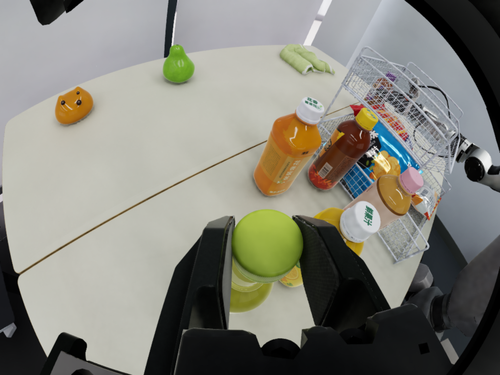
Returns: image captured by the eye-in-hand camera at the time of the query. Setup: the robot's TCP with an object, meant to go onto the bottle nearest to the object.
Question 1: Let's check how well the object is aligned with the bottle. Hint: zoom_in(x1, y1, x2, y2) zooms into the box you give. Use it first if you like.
zoom_in(210, 200, 310, 300)
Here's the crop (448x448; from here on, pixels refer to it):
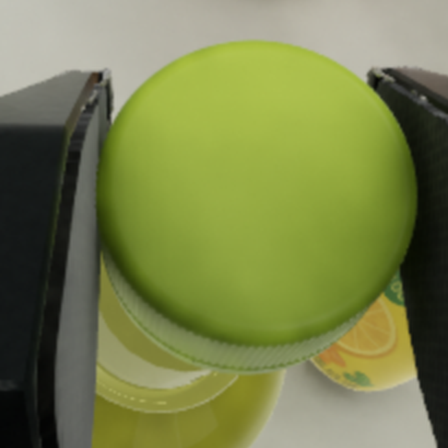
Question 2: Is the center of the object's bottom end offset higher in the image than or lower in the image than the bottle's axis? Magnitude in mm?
lower, 1.6 mm
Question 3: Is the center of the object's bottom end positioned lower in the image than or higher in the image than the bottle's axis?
lower
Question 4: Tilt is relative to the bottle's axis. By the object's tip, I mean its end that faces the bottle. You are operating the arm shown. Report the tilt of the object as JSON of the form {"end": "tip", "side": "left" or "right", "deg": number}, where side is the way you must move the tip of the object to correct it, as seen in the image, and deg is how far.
{"end": "tip", "side": "left", "deg": 13}
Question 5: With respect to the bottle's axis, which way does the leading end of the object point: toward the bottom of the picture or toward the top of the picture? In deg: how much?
up, 1°
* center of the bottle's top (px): [185, 280]
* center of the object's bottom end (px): [244, 235]
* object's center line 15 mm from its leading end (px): [256, 192]
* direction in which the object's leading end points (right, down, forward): [-0.02, 0.53, 0.85]
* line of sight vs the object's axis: 16°
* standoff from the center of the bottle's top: 27.1 mm
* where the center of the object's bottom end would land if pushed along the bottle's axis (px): [181, 292]
